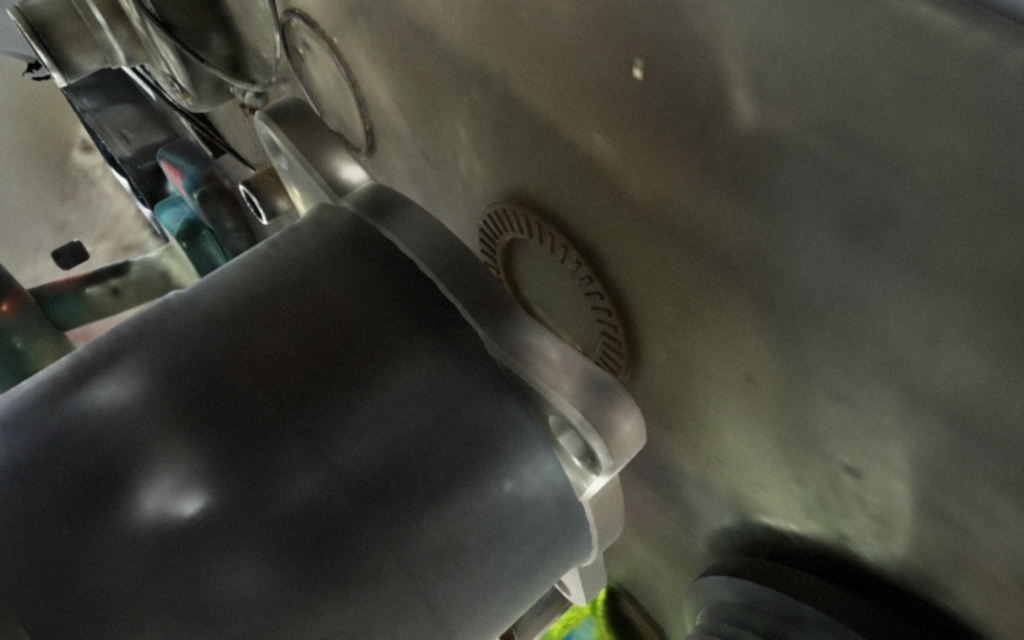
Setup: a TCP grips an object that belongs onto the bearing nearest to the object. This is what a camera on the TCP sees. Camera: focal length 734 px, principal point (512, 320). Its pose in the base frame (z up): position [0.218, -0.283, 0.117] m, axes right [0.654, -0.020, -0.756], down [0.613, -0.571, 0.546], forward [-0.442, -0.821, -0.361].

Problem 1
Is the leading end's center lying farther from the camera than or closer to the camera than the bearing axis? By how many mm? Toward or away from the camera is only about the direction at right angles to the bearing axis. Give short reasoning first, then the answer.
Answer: Leading end at (463, 361), bearing at (544, 301)
Gap along the axis ≈ 32.2 mm
Pushed straight on, it lands at (548, 299)
Its miss has a component of 4.1 px closer to the camera
Scale that way ≈ 1.39 px/mm
Offset = 4.1 / 1.39 = 2.9 mm
Final answer: closer, 2.9 mm
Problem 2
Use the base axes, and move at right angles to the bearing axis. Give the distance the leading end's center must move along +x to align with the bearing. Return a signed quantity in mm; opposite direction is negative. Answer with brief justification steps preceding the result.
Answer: Move down in the image ≈ -0.2 mm, along [0.88, -0.47, 0.00]
Move farther from the camera ≈ 3.0 mm, along [-0.47, -0.88, 0.00]
x: -0.2 × 0.88 + 3.0 × -0.47 = -1.6 mm
Final answer: -1.6
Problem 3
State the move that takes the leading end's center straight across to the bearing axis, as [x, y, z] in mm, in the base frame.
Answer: [-1.6, -2.6, 0.0]
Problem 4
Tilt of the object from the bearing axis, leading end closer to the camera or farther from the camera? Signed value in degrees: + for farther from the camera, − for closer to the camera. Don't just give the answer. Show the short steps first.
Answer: If it were straight, the object would be seen about 74° from end-on
It's seen about 74° from end-on
Its back end leans 74 - 74 = 0°
Final answer: 0
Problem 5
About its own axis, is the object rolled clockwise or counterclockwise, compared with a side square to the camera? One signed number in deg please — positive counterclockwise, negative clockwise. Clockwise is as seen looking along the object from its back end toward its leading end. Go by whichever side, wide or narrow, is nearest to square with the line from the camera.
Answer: +28
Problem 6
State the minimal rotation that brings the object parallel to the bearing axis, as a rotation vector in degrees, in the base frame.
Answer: [-1, -1, 0]
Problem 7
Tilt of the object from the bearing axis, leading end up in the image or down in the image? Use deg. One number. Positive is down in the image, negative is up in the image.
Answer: -1
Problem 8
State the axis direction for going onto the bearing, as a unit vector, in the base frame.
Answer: [0.00, 0.00, -1.00]
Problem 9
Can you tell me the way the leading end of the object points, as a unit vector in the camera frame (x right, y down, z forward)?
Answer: [0.75, -0.56, 0.35]
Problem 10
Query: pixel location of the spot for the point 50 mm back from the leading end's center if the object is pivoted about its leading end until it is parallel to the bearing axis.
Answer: (309, 473)
